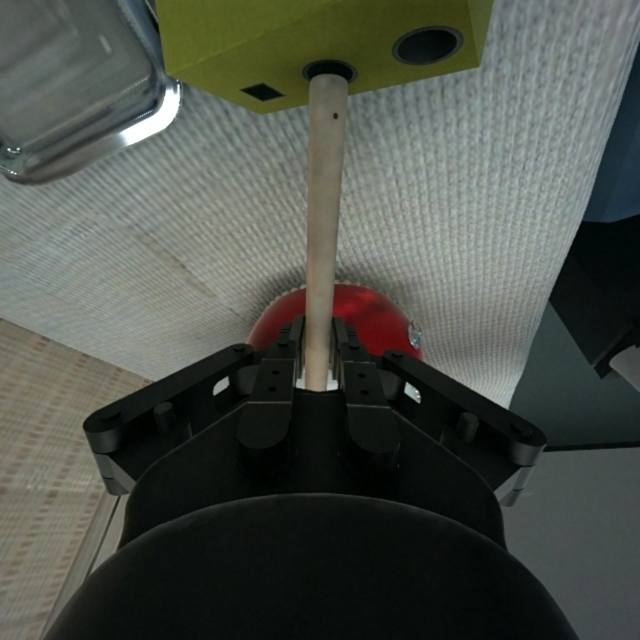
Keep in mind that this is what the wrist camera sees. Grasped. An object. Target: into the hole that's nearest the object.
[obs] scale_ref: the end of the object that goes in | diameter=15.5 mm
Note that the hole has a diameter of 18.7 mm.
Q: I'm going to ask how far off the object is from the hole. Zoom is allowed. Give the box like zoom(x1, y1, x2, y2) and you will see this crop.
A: zoom(220, 0, 470, 250)
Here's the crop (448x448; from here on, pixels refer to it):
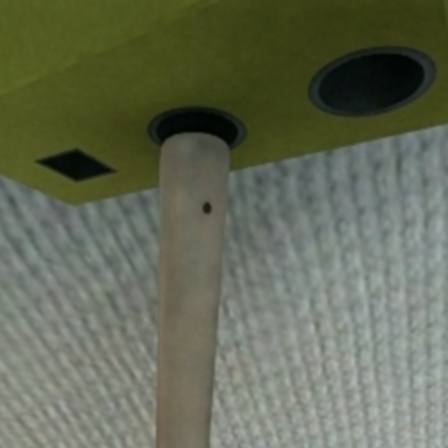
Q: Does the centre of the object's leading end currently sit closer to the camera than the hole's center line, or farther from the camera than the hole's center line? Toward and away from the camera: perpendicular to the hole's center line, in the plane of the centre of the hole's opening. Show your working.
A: Leading end at (195, 140), hole at (197, 133)
Gap along the axis ≈ 2.9 mm
Pushed straight in, it lands at (196, 123)
Its miss has a component of 9.5 px closer to the camera
Scale that way ≈ 2.24 px/mm
Offset = 9.5 / 2.24 = 4.2 mm
Answer: Closer
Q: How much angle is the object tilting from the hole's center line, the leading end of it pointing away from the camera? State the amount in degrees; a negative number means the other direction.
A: -6
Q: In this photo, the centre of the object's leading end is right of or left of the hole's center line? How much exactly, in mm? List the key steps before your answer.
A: Leading end at (195, 140), hole at (197, 133)
Gap along the axis ≈ 2.9 mm
Pushed straight in, it lands at (196, 123)
Its miss has a component of 1.1 px left
Scale that way ≈ 4.48 px/mm
Offset = 1.1 / 4.48 = 0.2 mm
Answer: Left, 0.2 mm
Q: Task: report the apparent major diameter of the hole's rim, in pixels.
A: 82 px
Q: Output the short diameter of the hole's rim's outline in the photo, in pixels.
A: 40 px
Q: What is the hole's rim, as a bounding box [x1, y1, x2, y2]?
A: [155, 111, 238, 152]
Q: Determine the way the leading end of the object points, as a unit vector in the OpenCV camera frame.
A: [0.04, -0.88, -0.48]
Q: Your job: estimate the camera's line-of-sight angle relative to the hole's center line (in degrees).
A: 69°
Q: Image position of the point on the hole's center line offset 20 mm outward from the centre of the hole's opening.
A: (193, 238)
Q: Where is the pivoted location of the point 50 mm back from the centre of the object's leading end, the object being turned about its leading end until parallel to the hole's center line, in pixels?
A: (186, 384)
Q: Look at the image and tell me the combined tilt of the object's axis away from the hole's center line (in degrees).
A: 6°
